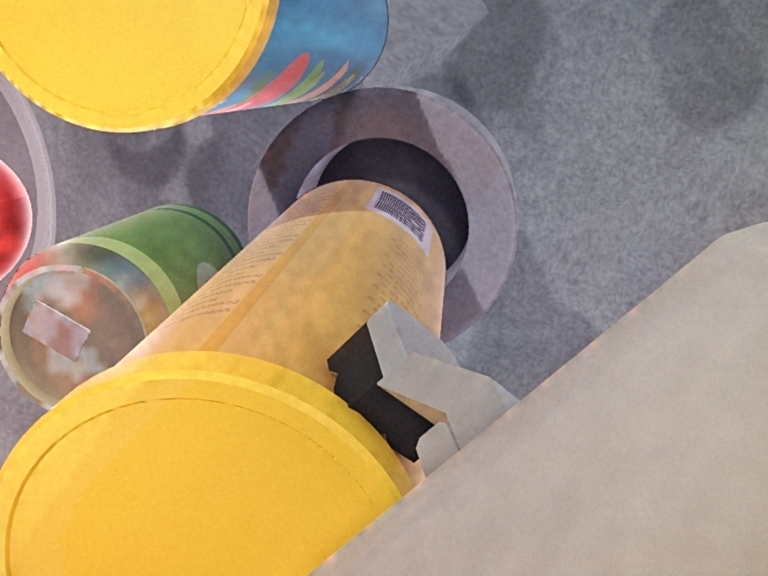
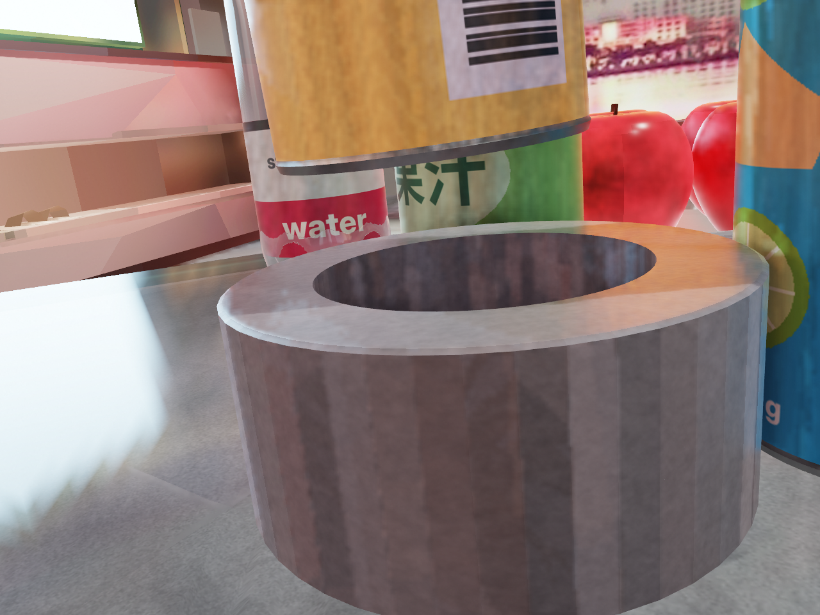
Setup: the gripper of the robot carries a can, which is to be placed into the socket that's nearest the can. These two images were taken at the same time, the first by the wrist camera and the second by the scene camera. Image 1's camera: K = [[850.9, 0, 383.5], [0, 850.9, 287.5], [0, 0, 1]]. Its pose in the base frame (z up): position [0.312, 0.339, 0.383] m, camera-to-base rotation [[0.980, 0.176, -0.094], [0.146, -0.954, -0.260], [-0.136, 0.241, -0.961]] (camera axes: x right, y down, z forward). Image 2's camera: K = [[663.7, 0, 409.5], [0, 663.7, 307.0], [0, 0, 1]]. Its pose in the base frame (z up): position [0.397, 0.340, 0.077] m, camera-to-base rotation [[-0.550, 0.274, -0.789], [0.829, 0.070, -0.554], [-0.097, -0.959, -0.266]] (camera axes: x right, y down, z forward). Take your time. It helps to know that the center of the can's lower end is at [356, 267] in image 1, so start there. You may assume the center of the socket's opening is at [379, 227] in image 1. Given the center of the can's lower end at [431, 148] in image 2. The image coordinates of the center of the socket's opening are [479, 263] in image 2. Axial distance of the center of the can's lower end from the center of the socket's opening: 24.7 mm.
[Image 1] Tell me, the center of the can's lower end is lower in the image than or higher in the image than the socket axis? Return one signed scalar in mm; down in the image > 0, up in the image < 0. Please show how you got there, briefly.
Leading end at [356, 267], socket at [379, 227]
Gap along the axis ≈ 24.7 mm
Pushed straight in, it lands at [366, 254]
Its miss has a component of 26.8 px down in the image
Scale that way ≈ 2.42 px/mm
Offset = 26.8 / 2.42 = 11.1 mm
=> 11.1
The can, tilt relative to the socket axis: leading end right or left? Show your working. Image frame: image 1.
Leading end at [356, 267]
50 mm back along its center line: [337, 305]
If it were straight, that would be at [331, 300]
The difference has a component of 6.7 px right
At about 3.03 px/mm, that's 6.7 / 3.03 = 2.2 mm
Its tail end leans asin(2.2 / 50) = 3° that way, so its leading end points left
=> left
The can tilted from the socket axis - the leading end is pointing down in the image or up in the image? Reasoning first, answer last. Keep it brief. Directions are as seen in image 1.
Leading end at [356, 267]
50 mm back along its center line: [337, 305]
If it were straight, that would be at [331, 300]
The difference has a component of 4.5 px down in the image
At about 2.98 px/mm, that's 4.5 / 2.98 = 1.5 mm
Its tail end leans asin(1.5 / 50) = 2° that way, so its leading end points up in the image
=> up
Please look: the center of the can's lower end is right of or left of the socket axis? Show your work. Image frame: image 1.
Leading end at [356, 267], socket at [379, 227]
Gap along the axis ≈ 24.7 mm
Pushed straight in, it lands at [366, 254]
Its miss has a component of 13.0 px left
Scale that way ≈ 2.43 px/mm
Offset = 13.0 / 2.43 = 5.3 mm
=> left
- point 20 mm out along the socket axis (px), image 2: [472, 169]
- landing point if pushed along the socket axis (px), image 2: [441, 258]
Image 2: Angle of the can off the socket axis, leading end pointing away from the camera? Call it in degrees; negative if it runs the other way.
2
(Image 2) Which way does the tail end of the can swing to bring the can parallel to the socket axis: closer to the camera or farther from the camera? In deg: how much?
farther, 2 degrees
